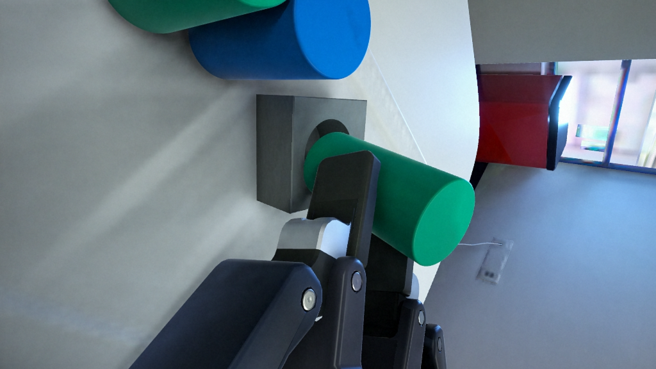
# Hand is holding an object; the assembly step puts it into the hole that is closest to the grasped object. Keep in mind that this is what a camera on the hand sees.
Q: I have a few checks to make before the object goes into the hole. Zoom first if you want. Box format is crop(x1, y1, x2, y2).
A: crop(280, 10, 580, 310)
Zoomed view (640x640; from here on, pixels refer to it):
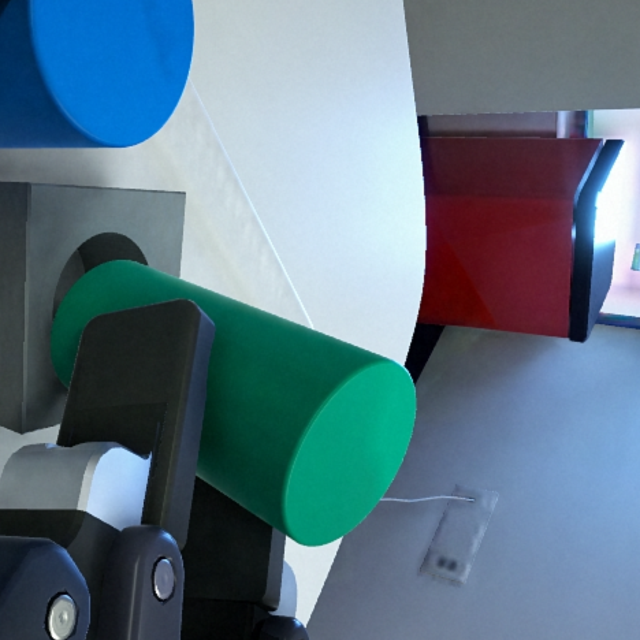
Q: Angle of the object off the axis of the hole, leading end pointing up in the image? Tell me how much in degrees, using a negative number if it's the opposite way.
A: 10
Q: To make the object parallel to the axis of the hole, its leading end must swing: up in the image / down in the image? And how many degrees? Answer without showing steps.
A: Down, 10 degrees
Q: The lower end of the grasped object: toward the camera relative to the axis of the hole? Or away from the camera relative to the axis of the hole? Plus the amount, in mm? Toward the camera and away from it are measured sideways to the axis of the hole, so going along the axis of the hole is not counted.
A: Toward, 4 mm
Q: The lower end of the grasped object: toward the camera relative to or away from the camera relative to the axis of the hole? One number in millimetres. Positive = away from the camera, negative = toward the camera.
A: -4
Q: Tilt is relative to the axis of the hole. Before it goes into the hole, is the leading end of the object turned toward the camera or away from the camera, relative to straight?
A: away
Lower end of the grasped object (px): (110, 330)
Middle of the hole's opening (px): (106, 305)
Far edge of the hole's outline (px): (150, 315)
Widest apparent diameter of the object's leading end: 145 px
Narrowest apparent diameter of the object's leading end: 108 px
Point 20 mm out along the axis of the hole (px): (181, 320)
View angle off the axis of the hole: 48 degrees
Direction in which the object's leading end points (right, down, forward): [-0.58, -0.35, 0.73]
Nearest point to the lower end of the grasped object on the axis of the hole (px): (127, 309)
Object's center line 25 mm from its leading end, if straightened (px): (211, 353)
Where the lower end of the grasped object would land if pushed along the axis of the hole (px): (89, 325)
